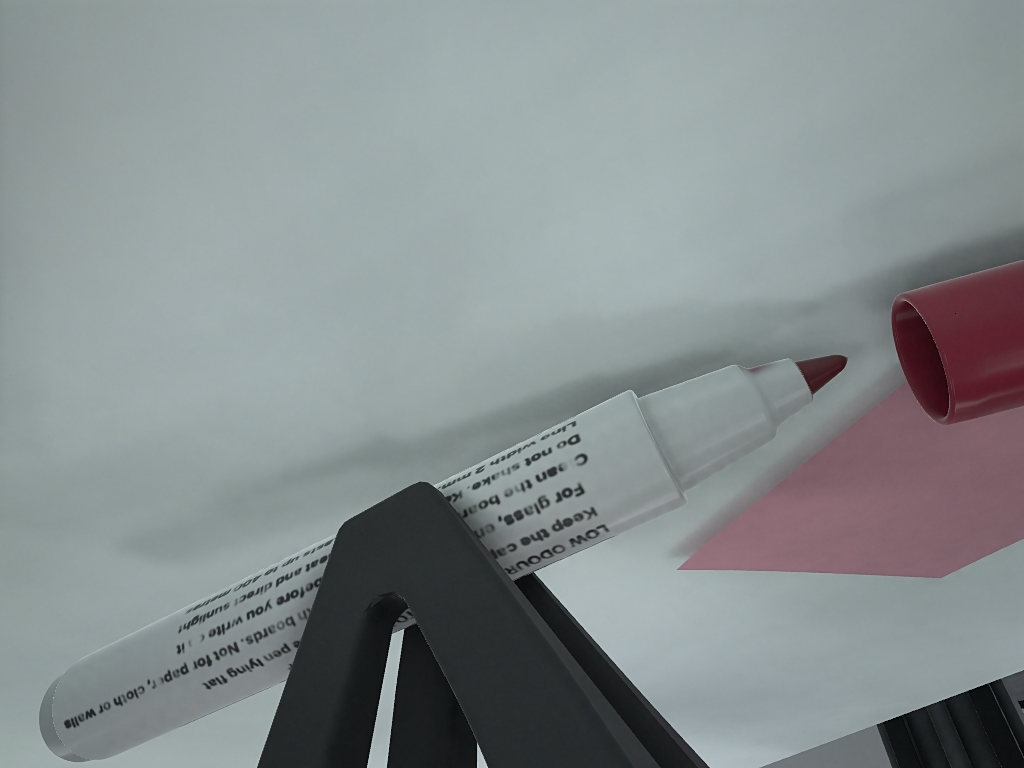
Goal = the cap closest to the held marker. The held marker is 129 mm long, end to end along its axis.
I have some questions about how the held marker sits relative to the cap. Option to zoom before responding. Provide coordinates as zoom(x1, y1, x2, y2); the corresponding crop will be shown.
zoom(580, 130, 1020, 570)
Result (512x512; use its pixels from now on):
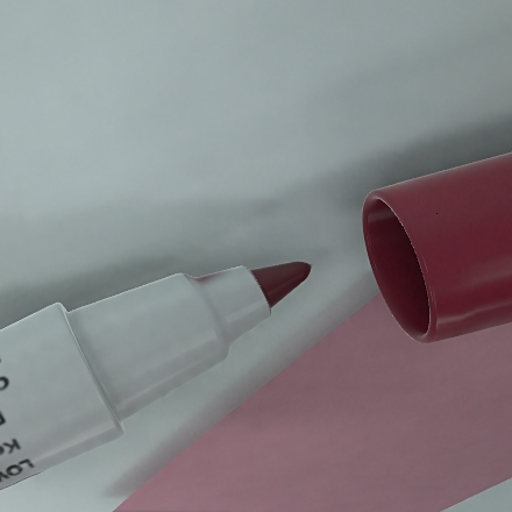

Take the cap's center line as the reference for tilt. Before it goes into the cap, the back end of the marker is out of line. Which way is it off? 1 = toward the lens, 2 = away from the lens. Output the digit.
1

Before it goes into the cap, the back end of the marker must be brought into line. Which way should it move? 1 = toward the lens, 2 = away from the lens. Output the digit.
2

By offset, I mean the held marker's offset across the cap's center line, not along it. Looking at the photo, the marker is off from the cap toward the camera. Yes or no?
No

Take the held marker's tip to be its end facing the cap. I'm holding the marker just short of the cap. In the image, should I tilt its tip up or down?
Down

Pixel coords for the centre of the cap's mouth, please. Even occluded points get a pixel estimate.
(394, 267)

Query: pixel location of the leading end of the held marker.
(312, 264)

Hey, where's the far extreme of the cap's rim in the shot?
(374, 271)

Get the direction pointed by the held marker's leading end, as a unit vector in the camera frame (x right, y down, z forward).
[0.87, -0.45, -0.21]

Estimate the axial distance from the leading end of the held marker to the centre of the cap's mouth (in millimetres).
6 mm

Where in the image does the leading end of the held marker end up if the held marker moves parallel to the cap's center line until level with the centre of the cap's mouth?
(376, 247)

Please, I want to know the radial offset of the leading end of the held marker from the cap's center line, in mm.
4 mm
